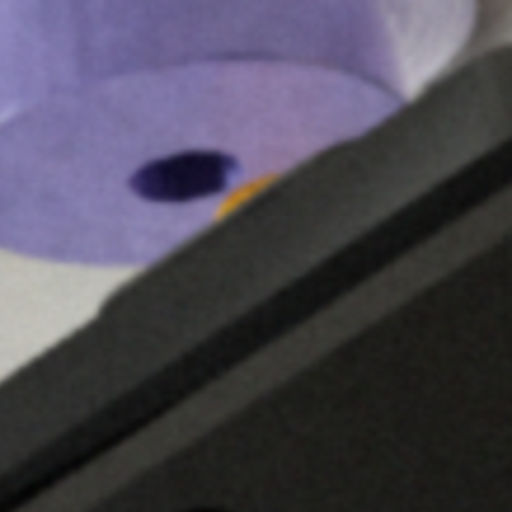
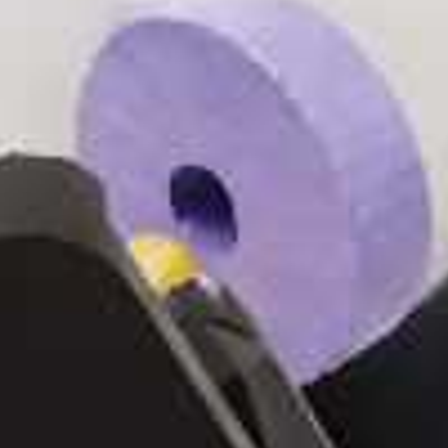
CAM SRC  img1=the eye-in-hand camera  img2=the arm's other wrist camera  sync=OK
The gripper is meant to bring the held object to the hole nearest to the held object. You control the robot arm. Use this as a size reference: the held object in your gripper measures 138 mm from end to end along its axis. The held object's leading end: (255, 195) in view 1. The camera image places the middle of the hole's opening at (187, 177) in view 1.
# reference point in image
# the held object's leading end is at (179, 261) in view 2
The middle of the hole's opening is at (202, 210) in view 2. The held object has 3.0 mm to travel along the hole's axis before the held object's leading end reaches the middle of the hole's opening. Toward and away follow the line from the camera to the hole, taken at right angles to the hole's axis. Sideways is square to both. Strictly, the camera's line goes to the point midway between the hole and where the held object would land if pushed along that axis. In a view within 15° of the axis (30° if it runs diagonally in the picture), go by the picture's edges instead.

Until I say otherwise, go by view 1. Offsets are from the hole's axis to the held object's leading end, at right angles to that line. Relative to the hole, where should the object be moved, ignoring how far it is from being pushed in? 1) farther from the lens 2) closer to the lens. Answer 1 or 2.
2
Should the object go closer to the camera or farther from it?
Closer
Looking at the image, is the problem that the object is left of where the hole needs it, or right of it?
It's right of it.
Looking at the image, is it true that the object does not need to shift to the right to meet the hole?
Yes
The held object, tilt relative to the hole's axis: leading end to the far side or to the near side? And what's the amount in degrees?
1° to the far side
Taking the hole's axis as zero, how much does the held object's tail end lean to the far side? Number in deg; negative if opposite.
-1
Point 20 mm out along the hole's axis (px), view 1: (210, 341)
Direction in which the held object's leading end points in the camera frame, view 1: [-0.44, -0.80, 0.41]
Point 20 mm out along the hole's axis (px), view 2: (87, 266)
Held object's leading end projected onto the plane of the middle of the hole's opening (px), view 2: (194, 253)
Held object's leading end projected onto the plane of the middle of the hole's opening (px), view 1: (251, 172)
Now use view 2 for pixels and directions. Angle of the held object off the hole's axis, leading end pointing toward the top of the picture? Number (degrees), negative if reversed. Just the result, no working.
+13
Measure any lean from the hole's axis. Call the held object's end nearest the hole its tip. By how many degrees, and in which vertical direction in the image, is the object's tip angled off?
13° up
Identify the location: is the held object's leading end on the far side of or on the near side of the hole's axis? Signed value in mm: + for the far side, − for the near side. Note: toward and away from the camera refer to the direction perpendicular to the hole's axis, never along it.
+6.0
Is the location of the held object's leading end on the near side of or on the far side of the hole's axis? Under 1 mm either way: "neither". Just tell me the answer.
Far side
